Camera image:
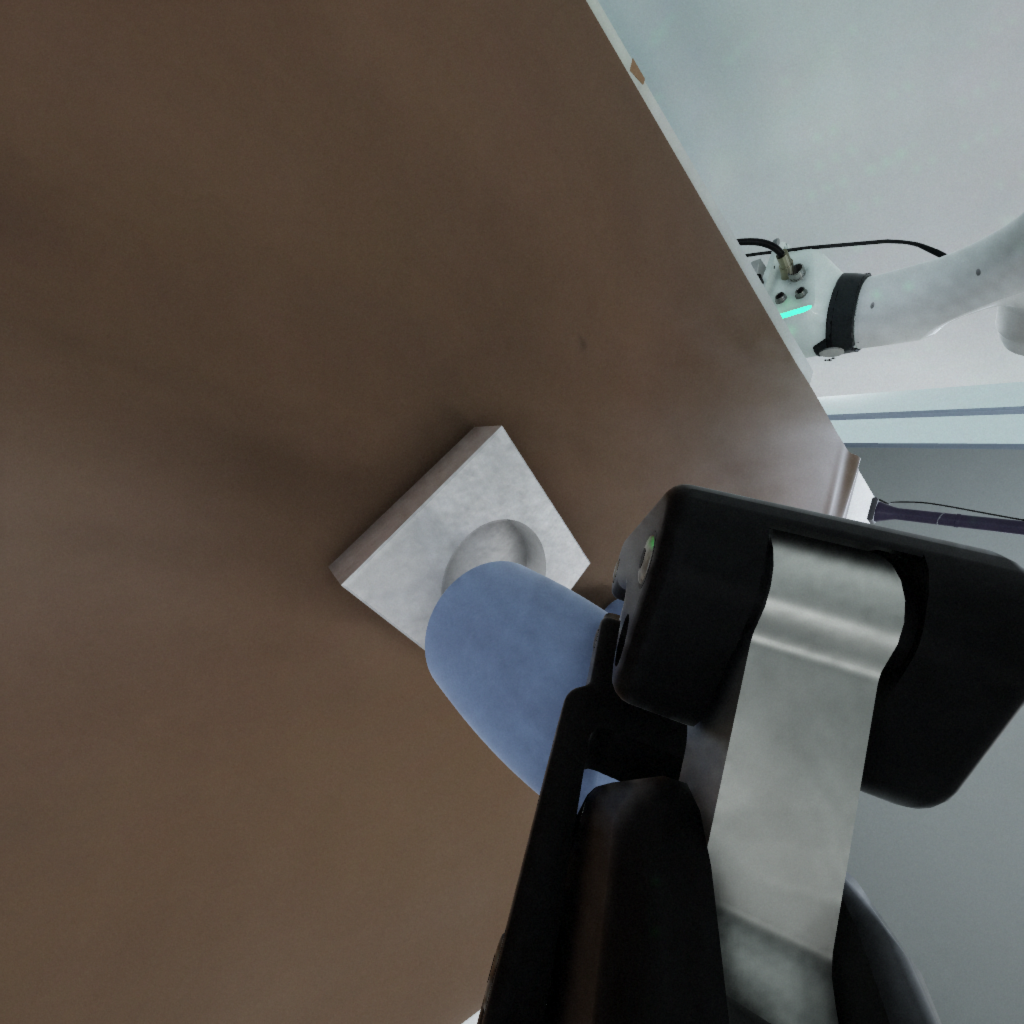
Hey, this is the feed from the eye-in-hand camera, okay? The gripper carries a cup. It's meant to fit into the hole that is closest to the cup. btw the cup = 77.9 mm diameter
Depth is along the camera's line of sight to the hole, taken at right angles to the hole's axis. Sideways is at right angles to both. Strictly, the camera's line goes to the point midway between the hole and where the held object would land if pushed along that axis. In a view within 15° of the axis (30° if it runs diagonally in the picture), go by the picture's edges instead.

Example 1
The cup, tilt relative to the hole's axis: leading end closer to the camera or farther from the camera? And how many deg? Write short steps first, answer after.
If it were straight, the cup would be seen about 43° from end-on
It's seen about 36° from end-on
Its rear end leans 43 - 36 = 7° closer to the camera, so its leading end points farther from the camera
Answer: 7° farther
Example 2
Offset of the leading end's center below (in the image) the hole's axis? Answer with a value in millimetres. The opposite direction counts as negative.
25.7
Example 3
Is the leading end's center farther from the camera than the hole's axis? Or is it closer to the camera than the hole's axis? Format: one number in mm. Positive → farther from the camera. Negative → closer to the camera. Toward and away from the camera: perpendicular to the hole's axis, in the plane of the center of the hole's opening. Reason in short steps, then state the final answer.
Leading end at (493, 630), hole at (498, 581)
Gap along the axis ≈ 30.2 mm
Pushed straight in, it lands at (466, 610)
Its miss has a component of 12.1 px closer to the camera
Scale that way ≈ 1.23 px/mm
Offset = 12.1 / 1.23 = 9.8 mm
Answer: -9.8
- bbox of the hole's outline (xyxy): [441, 519, 545, 641]
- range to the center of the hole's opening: 23.9 cm
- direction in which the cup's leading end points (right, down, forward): [-0.51, -0.09, 0.86]
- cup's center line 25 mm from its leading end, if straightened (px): (521, 651)
